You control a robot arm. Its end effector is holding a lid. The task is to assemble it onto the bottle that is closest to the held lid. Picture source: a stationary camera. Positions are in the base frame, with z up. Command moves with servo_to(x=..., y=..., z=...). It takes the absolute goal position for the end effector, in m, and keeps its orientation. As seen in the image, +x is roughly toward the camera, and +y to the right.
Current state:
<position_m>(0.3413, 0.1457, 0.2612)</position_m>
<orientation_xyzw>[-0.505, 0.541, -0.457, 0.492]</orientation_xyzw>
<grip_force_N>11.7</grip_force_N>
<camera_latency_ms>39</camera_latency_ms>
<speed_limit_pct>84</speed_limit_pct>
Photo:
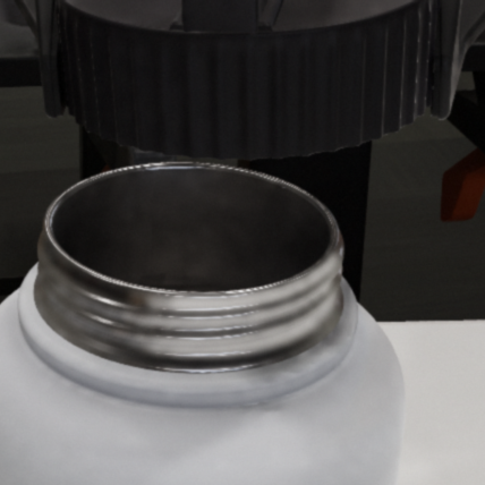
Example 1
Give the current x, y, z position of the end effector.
(0.3413, 0.1457, 0.2612)

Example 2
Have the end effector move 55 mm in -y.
servo_to(x=0.3413, y=0.0907, z=0.2612)
